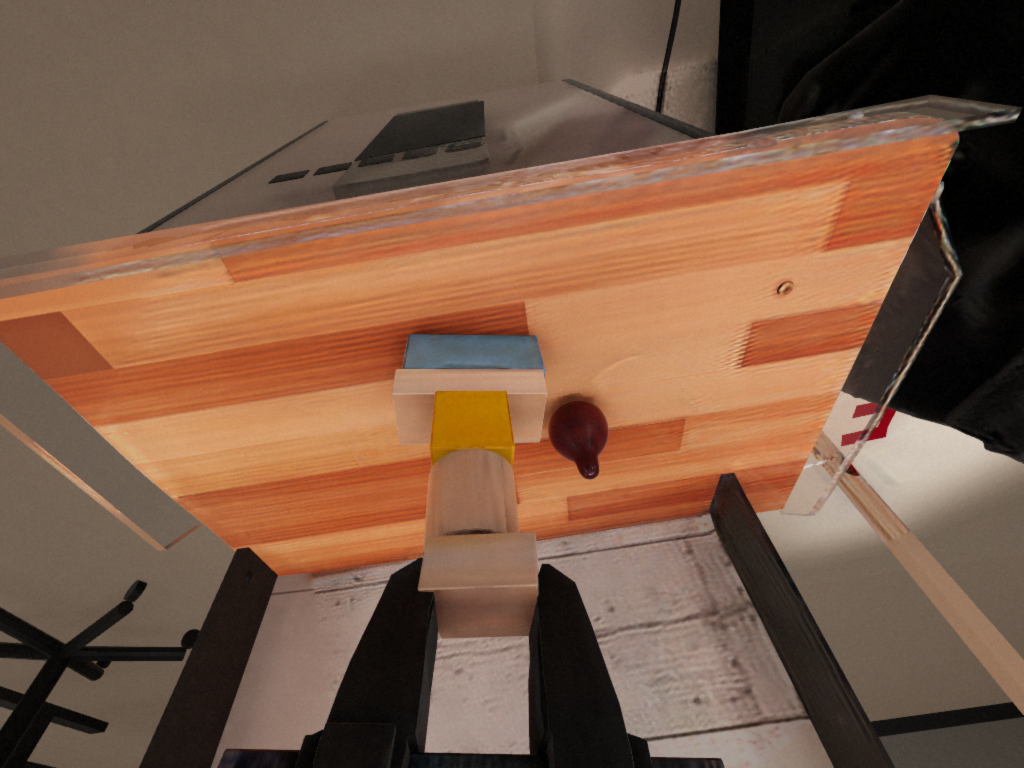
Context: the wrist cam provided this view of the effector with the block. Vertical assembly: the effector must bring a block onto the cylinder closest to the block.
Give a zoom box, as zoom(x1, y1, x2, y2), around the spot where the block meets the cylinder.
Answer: zoom(390, 470, 610, 690)
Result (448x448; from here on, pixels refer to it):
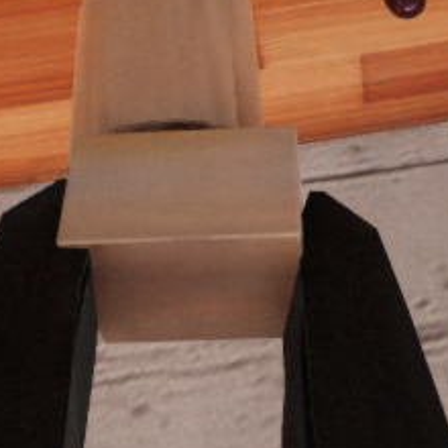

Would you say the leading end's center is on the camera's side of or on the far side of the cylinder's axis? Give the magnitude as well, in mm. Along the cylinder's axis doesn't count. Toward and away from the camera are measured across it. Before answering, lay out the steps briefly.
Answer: Leading end at (198, 186), cylinder at (168, 178)
Gap along the axis ≈ 2.4 mm
Pushed straight on, it lands at (197, 170)
Its miss has a component of 5.8 px towards the camera
Scale that way ≈ 3.59 px/mm
Offset = 5.8 / 3.59 = 1.6 mm
So: Camera's side, 1.6 mm

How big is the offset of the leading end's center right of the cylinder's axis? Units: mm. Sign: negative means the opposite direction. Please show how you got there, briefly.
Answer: Leading end at (198, 186), cylinder at (168, 178)
Gap along the axis ≈ 2.4 mm
Pushed straight on, it lands at (197, 170)
Its miss has a component of 29.3 px right
Scale that way ≈ 6.95 px/mm
Offset = 29.3 / 6.95 = 4.2 mm
So: 4.2

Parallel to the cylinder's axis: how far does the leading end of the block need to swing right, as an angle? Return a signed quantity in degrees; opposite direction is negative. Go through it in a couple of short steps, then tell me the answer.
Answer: Leading end at (198, 186)
10 mm back along its center line: (194, 258)
If it were straight, that would be at (201, 258)
The difference has a component of 6.5 px left
At about 7.54 px/mm, that's 6.5 / 7.54 = 0.9 mm
Its back end leans asin(0.9 / 10) = 5° that way, so its leading end points right
So: -5

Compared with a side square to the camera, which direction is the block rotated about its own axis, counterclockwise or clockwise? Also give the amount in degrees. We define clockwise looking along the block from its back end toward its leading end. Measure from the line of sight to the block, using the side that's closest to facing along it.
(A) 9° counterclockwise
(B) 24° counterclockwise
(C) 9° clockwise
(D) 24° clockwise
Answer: A

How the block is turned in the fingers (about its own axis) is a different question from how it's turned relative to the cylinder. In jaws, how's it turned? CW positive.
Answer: -9°

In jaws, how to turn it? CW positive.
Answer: +9°

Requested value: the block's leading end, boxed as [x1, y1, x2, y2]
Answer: [74, 123, 306, 240]

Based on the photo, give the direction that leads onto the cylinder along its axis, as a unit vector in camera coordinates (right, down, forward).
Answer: [-0.08, -0.63, 0.77]

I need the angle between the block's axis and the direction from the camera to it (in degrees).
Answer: 62°

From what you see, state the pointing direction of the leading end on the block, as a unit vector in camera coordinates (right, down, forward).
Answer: [0.00, -0.63, 0.78]

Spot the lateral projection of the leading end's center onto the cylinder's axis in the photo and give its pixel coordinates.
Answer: (169, 194)
